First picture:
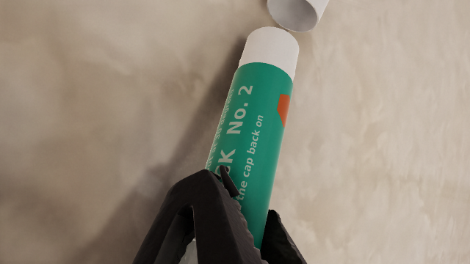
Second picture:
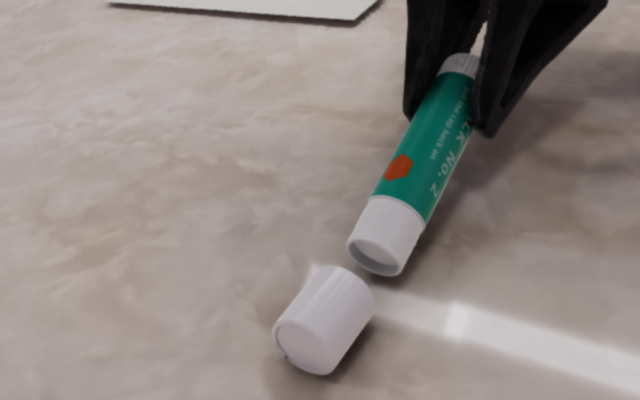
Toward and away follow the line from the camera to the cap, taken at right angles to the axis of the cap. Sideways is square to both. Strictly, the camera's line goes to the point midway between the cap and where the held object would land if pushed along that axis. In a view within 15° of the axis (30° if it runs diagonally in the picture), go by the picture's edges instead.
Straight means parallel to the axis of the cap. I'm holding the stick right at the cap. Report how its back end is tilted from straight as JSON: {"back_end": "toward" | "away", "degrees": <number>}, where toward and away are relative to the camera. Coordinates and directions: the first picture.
{"back_end": "toward", "degrees": 12}
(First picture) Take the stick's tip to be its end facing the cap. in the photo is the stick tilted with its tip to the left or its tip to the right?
left
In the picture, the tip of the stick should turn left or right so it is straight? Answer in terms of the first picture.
right
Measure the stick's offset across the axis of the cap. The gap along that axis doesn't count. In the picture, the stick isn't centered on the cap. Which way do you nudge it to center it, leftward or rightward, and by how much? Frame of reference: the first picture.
Rightward, 0.6 mm
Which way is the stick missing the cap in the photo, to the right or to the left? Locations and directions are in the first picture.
It's missing it to the left.
